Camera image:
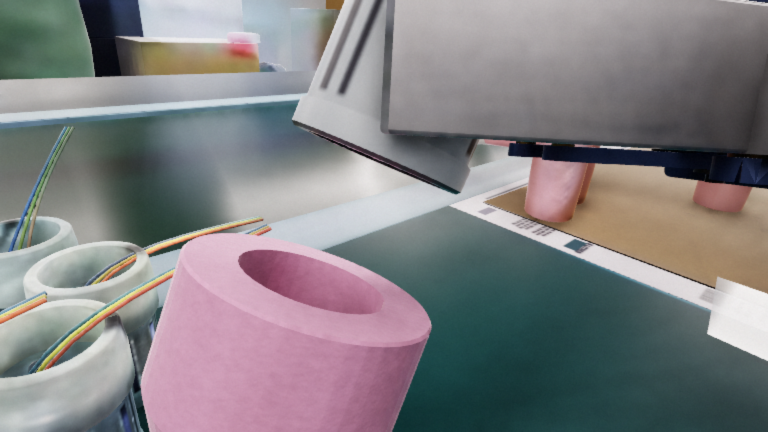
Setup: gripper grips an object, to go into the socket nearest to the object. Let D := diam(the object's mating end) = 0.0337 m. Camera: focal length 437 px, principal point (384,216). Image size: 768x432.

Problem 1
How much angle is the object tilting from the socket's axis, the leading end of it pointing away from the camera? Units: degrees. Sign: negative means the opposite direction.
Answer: -1.0
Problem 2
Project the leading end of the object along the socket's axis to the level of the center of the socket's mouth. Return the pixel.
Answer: (324,305)
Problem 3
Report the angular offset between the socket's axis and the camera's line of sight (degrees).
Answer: 73.0 deg
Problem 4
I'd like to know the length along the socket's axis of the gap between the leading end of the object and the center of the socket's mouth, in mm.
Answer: 30.1 mm
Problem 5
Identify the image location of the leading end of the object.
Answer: (376,160)
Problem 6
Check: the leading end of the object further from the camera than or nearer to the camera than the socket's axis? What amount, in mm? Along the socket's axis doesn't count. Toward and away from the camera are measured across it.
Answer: nearer, 14.8 mm
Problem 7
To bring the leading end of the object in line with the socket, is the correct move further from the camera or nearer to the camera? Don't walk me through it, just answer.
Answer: further
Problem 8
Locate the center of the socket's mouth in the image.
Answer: (314,278)
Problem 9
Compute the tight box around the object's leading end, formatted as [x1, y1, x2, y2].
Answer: [290, 123, 458, 195]
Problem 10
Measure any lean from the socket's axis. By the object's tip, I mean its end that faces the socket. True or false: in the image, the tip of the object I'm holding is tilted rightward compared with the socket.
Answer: False
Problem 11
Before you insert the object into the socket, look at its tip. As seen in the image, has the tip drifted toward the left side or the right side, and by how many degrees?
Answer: The left side, 3.4 degrees
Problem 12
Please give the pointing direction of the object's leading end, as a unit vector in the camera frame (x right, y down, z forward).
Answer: [-0.39, 0.92, 0.09]
